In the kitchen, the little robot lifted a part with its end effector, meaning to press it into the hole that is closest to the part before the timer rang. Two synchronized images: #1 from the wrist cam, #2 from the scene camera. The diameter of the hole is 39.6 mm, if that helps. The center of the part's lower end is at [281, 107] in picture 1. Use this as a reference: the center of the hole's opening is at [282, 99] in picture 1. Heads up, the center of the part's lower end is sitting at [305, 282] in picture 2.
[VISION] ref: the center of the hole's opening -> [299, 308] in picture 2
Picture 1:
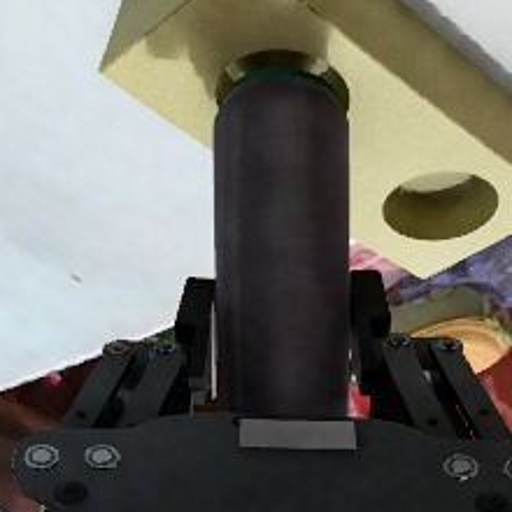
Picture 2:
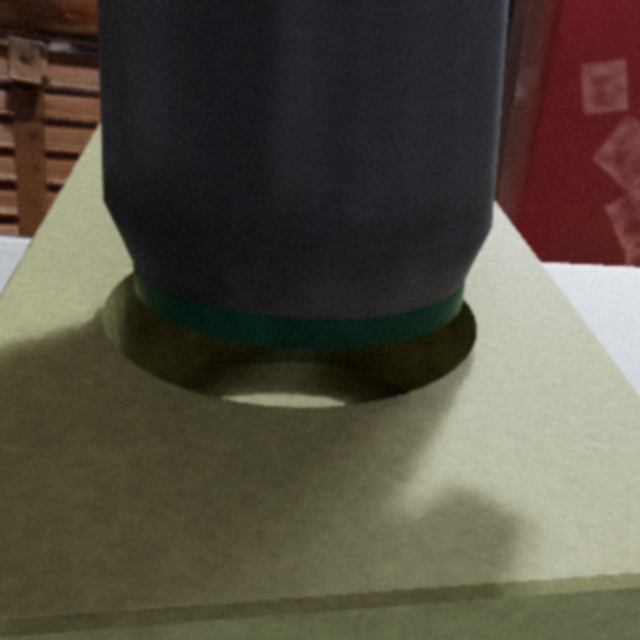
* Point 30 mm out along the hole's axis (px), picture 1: [276, 177]
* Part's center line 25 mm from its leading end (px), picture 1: [281, 176]
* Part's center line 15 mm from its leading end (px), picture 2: [308, 140]
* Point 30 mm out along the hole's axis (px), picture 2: [306, 8]
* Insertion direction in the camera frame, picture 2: [-0.13, 0.84, 0.53]
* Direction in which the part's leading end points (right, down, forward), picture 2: [-0.12, 0.88, 0.46]
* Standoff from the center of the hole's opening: 3 mm
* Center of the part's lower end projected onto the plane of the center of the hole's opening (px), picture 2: [304, 306]
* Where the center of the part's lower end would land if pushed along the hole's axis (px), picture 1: [281, 101]

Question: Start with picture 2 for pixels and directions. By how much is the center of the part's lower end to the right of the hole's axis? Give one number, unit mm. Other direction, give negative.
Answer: 1

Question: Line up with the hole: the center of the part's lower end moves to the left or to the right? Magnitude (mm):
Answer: 1 mm left

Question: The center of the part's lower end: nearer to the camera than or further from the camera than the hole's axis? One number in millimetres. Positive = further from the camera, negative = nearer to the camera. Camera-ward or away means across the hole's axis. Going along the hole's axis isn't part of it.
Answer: 0

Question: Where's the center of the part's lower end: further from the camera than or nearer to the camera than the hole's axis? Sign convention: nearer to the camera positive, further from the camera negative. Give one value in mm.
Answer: 0

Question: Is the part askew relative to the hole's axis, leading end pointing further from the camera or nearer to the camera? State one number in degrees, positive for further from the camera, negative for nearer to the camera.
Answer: -4

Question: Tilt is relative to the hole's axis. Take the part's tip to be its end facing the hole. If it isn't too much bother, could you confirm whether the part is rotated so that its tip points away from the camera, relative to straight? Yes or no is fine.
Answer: No
